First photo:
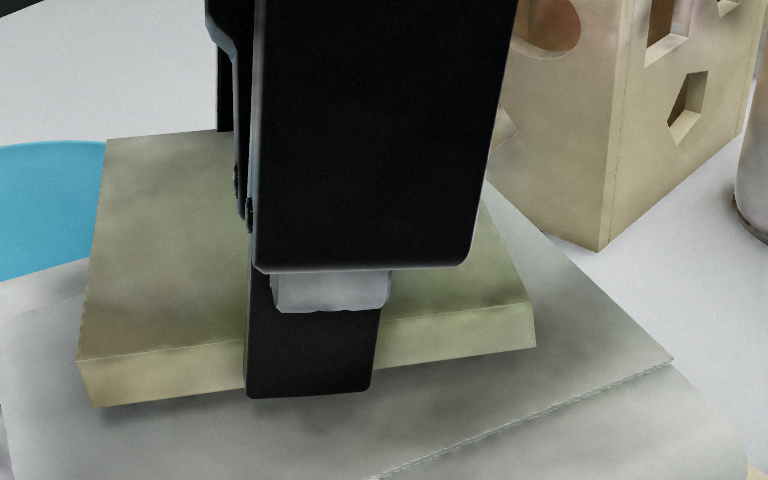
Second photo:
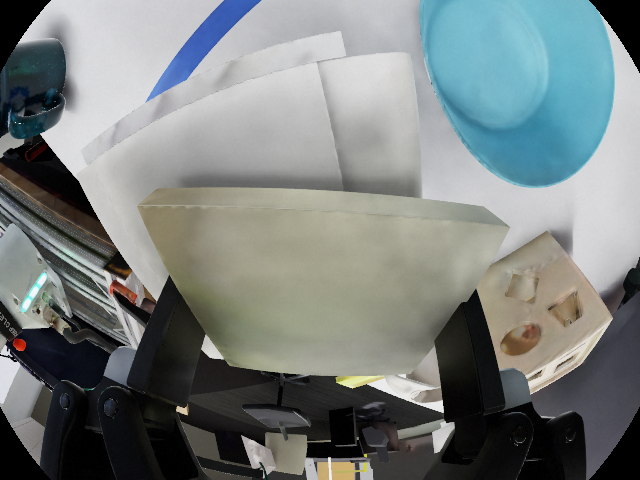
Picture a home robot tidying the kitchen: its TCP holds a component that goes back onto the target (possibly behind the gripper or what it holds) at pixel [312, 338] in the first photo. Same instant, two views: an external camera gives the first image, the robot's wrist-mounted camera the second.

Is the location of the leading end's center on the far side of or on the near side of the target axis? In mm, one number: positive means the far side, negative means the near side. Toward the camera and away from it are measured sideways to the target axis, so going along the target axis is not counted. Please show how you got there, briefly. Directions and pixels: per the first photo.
The first photo: leading end at [301, 252], target at [312, 338]
The second photo: leading end at [318, 305], target at [247, 289]
Let g be the gap along the axis, d the offset away from the first photo's camera, and s the offset to the right in the first photo
s ≈ -0.1 mm
In the first photo it looks 18.1 mm out along the axis: 0.76 g + 0.65 d = 18.1
In the second photo it looks 22.1 mm across the axis (right is positive): 0.94 d + 0.33 s = 22.1
Solving: g = 3.7 mm, d = 23.5 mm
=> 23.5
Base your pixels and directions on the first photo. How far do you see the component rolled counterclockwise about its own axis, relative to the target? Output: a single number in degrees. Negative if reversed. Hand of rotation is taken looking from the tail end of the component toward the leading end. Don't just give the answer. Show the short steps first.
Across its leading end, its midline runs from [100, 275] to [488, 230]
Matched to the target, that would run from [104, 302] to [472, 208]
So it's rolled about 13° clockwise
=> -13
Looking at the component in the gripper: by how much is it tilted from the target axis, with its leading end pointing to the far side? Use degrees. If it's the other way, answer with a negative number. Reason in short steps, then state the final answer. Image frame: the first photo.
Leading end at [301, 252]
10 mm back along its center line: [298, 211]
If it were straight, that would be at [296, 212]
The difference has a component of 0.2 px to the far side
At about 2.69 px/mm, that's 0.2 / 2.69 = 0.1 mm
Its tail end leans asin(0.1 / 10) = 1° that way, so its leading end points to the near side
=> -1
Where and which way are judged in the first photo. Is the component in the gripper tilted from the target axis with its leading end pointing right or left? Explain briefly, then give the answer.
Leading end at [301, 252]
10 mm back along its center line: [298, 211]
If it were straight, that would be at [296, 212]
The difference has a component of 2.6 px right
At about 4.95 px/mm, that's 2.6 / 4.95 = 0.5 mm
Its tail end leans asin(0.5 / 10) = 3° that way, so its leading end points left
=> Left
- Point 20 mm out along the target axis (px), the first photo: [302, 253]
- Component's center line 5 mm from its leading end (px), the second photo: [318, 318]
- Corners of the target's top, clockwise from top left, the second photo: [88, 162], [318, 59], [371, 360], [232, 364]
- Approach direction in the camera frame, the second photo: [0.04, -0.60, 0.80]
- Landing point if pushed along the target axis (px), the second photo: [319, 296]
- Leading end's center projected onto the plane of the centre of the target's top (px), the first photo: [302, 266]
